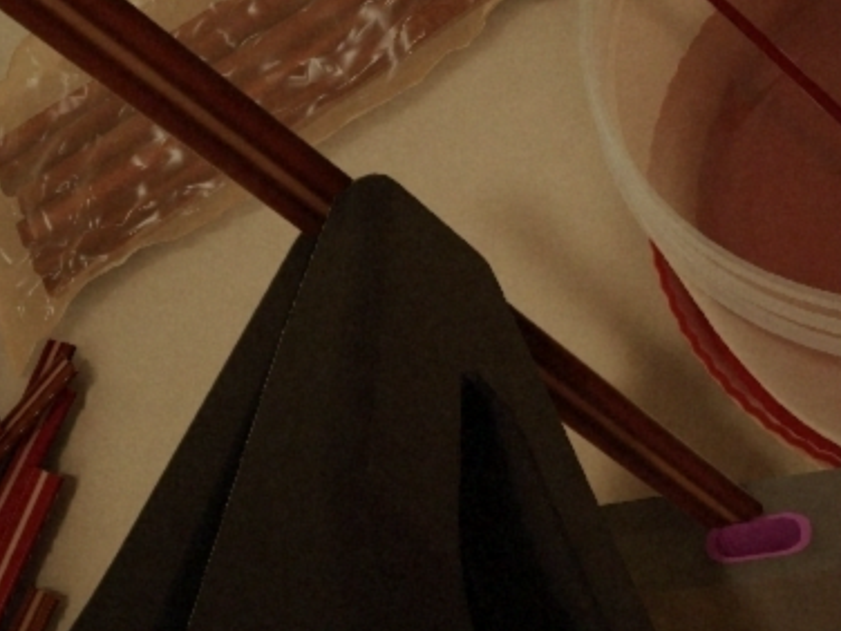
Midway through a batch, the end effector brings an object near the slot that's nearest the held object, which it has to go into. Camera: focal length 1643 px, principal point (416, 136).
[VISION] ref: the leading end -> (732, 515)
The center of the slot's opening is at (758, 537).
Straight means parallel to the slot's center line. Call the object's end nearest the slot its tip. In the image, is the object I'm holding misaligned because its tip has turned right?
Yes

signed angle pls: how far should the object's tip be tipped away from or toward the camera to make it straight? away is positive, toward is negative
-6°

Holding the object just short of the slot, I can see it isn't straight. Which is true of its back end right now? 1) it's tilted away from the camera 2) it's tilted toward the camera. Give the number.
2

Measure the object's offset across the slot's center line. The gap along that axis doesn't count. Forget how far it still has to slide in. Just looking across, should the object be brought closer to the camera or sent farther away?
closer

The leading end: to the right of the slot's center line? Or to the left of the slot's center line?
Left

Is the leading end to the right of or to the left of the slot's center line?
Left

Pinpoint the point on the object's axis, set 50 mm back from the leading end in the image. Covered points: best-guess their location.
(417, 275)

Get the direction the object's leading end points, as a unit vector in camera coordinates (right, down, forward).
[0.58, 0.49, 0.65]

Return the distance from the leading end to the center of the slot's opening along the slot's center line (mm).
1.2 mm

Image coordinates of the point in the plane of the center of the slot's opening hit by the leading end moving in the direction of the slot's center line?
(736, 522)

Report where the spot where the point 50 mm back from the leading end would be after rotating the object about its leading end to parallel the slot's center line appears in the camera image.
(537, 138)
